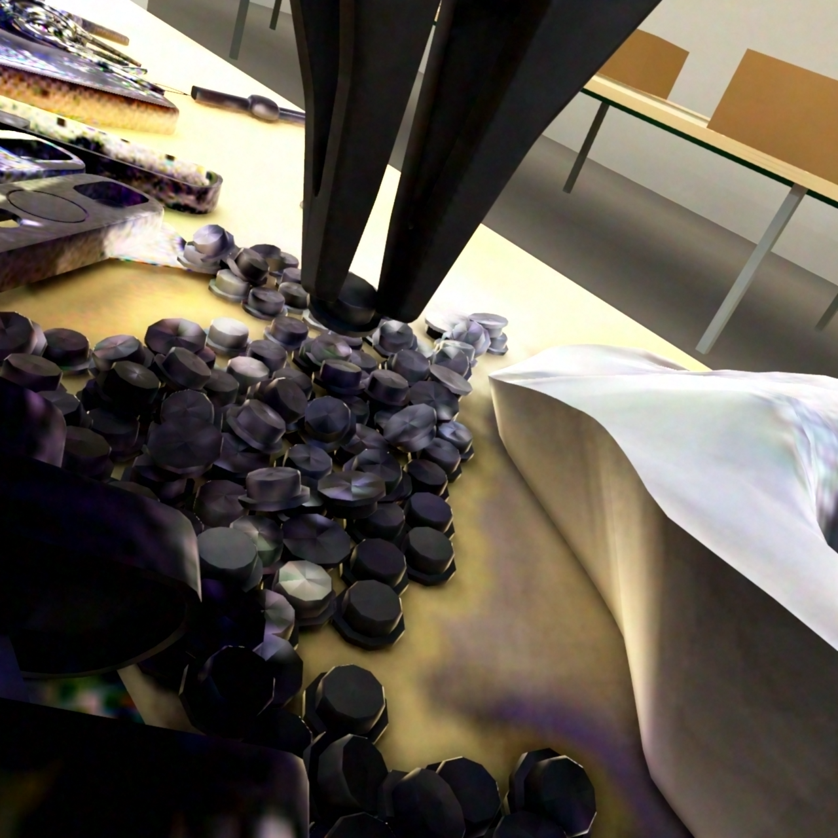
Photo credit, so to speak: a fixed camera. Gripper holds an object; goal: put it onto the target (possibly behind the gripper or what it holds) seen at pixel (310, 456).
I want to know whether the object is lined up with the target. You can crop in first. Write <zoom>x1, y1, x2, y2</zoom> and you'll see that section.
<zoom>150, 200, 470, 520</zoom>
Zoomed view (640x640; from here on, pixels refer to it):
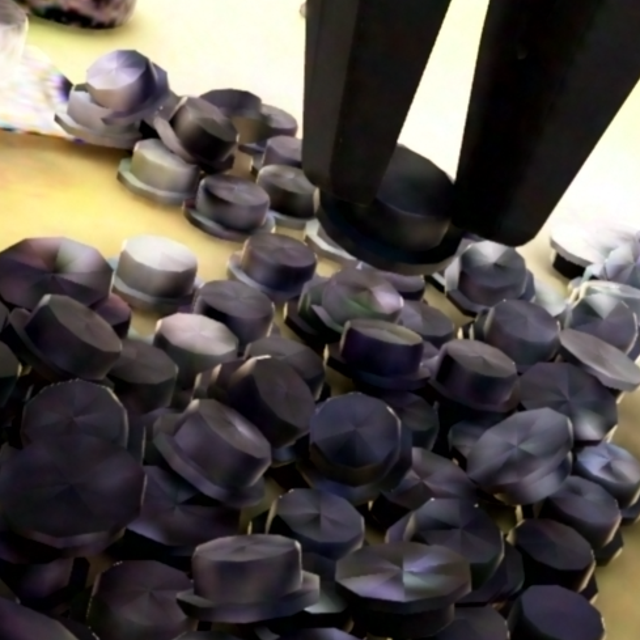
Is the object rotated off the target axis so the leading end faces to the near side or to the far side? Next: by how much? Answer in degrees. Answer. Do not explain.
Far side, 12 deg
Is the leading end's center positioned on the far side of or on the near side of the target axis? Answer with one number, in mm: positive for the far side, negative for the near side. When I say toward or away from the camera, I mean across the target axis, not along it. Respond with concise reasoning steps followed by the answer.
Leading end at (386, 223), target at (320, 513)
Gap along the axis ≈ 35.2 mm
Pushed straight on, it lands at (284, 540)
Its miss has a component of 36.3 px to the near side
Scale that way ≈ 5.8 px/mm
Offset = 36.3 / 5.8 = 6.3 mm
So: -6.3
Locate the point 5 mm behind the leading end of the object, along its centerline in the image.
(406, 179)
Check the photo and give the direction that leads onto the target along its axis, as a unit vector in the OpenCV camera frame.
[-0.33, 0.81, 0.48]
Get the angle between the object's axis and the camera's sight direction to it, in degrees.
55 deg
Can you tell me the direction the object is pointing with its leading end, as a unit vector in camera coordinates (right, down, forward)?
[-0.41, 0.66, 0.63]
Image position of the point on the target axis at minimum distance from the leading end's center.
(422, 207)
